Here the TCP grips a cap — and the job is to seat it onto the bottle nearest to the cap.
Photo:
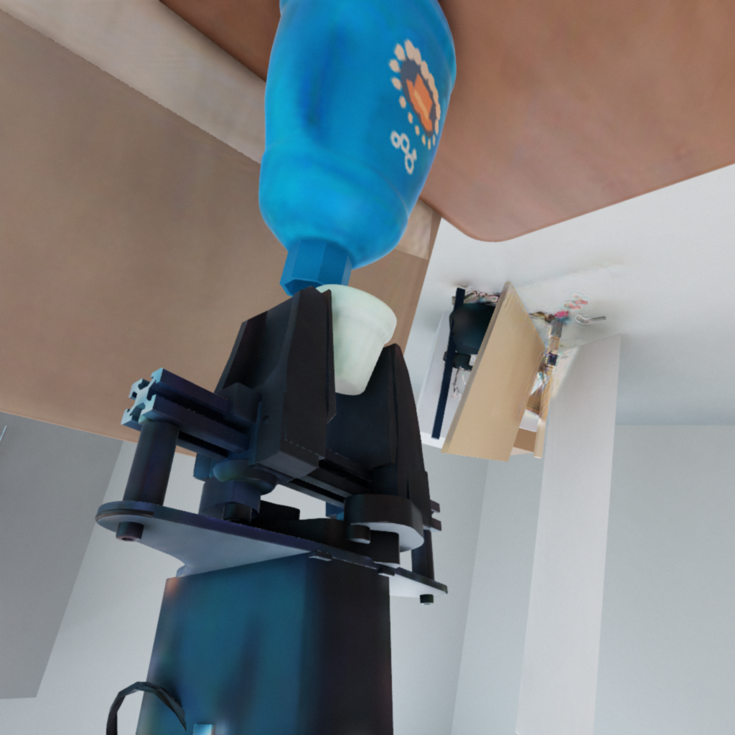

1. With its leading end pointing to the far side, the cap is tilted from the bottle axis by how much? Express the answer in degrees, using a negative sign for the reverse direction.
+1
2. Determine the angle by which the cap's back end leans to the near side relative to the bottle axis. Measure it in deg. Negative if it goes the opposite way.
+1
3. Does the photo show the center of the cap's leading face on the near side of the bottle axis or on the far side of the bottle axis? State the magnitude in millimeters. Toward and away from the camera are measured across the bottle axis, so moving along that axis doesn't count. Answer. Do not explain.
11.5 mm to the near side
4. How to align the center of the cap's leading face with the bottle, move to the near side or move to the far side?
far side
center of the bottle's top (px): (312, 292)
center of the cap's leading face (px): (355, 307)
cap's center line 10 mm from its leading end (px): (344, 337)
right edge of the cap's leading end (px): (396, 322)
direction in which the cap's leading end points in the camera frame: [0.31, -0.90, 0.30]
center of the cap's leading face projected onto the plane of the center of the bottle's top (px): (359, 289)
